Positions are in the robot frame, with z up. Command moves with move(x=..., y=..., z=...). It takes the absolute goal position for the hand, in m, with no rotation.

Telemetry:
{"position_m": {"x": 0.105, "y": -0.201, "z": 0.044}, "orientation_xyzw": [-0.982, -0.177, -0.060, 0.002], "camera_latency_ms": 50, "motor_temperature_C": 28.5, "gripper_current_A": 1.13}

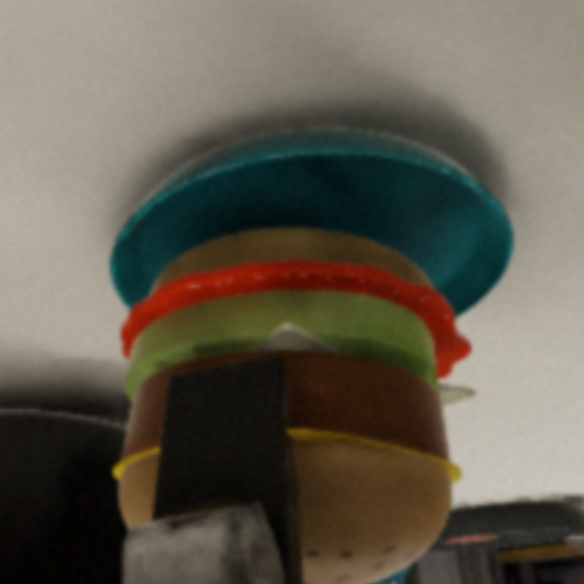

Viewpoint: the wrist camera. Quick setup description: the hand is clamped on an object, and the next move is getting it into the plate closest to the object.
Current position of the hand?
{"x": 0.105, "y": -0.201, "z": 0.044}
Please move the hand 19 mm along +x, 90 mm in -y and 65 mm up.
move(x=0.124, y=-0.291, z=0.109)
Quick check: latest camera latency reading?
50 ms
